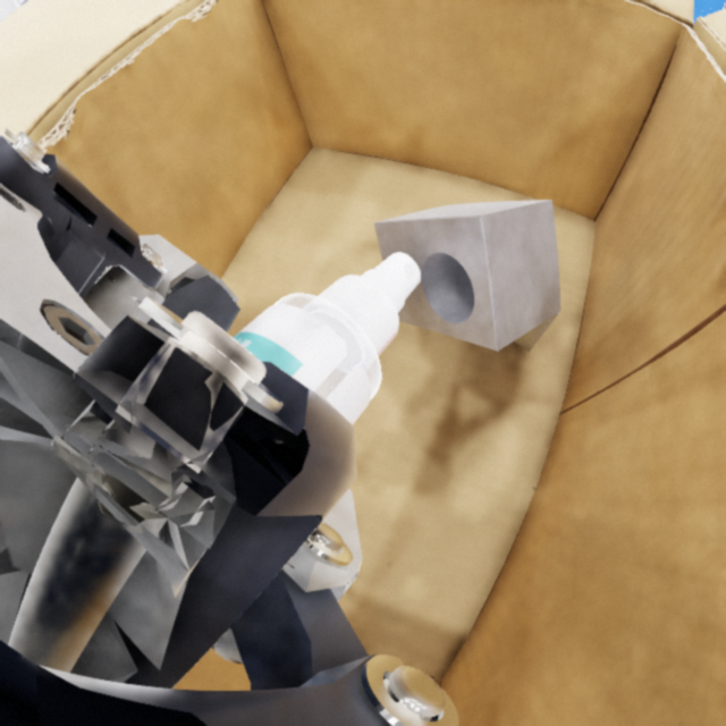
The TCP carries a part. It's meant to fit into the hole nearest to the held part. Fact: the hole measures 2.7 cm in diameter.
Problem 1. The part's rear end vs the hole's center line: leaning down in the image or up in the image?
down
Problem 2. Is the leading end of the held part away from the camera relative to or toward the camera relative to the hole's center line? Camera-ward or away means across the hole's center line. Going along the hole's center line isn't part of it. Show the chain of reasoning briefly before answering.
Leading end at x=405, y=269, hole at x=446, y=288
Gap along the axis ≈ 6.3 mm
Pushed straight in, it lands at x=417, y=264
Its miss has a component of 17.7 px away from the camera
Scale that way ≈ 1.65 px/mm
Offset = 17.7 / 1.65 = 10.7 mm
Final answer: away
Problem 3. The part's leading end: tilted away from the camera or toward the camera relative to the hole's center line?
away
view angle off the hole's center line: 50°
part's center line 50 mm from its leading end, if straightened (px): x=281, y=316
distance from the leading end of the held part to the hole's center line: 16.2 mm
